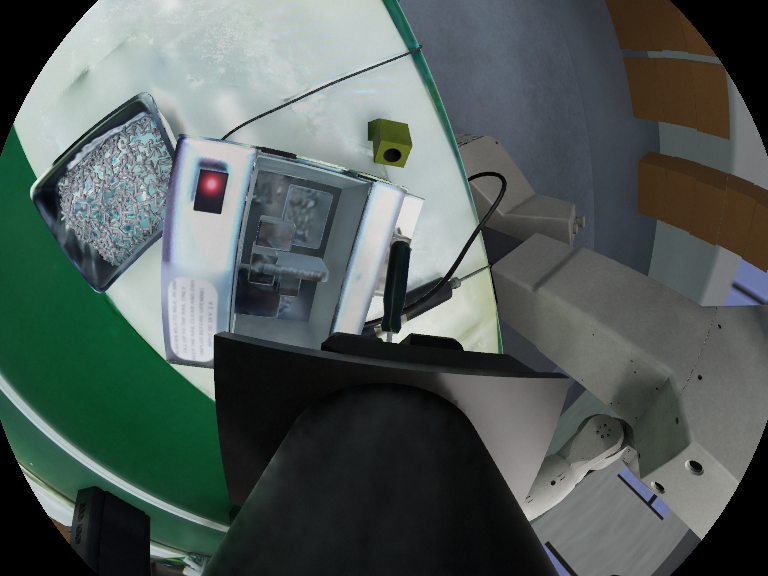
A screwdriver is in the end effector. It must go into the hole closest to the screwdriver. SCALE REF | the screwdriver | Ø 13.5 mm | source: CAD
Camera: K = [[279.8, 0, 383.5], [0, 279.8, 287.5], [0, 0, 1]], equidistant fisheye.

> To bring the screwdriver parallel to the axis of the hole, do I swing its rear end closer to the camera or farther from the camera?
Closer
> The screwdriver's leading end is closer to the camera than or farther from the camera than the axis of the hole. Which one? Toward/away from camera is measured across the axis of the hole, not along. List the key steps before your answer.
Leading end at (401, 242), hole at (392, 155)
Gap along the axis ≈ 90.3 mm
Pushed straight in, it lands at (392, 158)
Its miss has a component of 2.8 px farther from the camera
Scale that way ≈ 0.89 px/mm
Offset = 2.8 / 0.89 = 3.1 mm
So: Farther
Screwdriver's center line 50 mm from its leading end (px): (392, 317)
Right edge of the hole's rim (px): (400, 154)
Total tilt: 13 degrees
